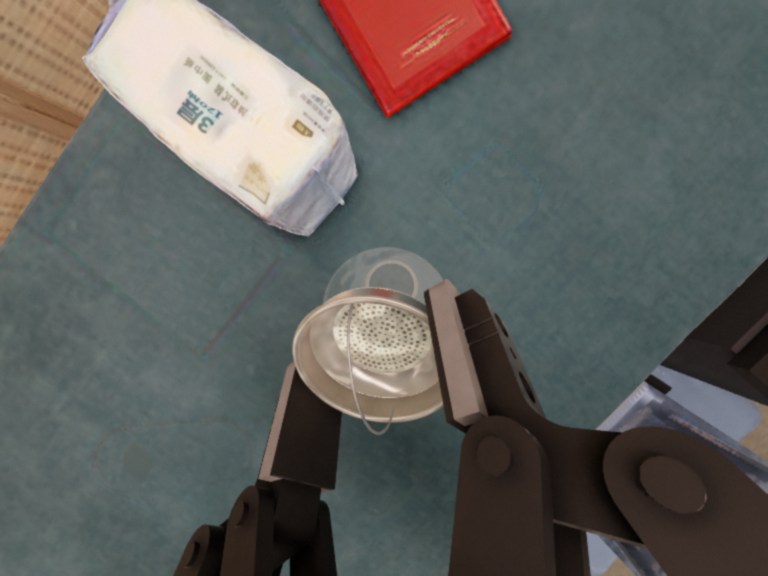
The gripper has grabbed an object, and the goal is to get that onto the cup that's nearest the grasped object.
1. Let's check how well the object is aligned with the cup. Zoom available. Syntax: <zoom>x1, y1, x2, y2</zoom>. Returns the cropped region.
<zoom>250, 180, 570, 500</zoom>
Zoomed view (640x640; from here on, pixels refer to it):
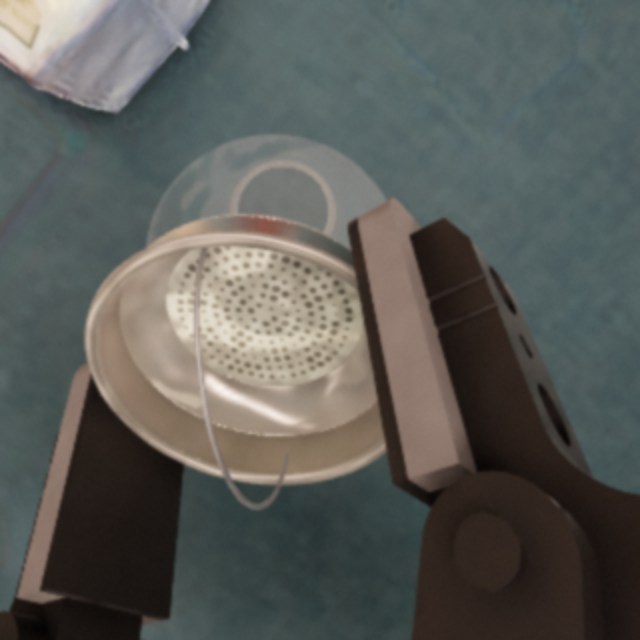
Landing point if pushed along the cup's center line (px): [271, 266]
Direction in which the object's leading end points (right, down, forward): [0.14, -0.51, 0.85]
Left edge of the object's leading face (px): [153, 304]
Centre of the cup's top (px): [272, 264]
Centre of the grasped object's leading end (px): [262, 313]
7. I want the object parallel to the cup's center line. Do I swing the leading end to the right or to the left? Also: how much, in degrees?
6 deg left
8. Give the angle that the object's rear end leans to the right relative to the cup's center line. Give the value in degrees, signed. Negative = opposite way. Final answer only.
-6
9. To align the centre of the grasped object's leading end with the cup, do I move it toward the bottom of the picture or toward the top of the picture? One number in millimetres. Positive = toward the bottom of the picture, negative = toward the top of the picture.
-0.5
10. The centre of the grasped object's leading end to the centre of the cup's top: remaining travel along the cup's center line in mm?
Hard to tell from nearly end-on: probably 38 to 53 mm. A side view would help.
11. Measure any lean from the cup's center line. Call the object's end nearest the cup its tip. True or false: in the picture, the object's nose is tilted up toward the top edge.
True
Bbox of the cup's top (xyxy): [144, 134, 403, 390]
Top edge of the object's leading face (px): [253, 214]
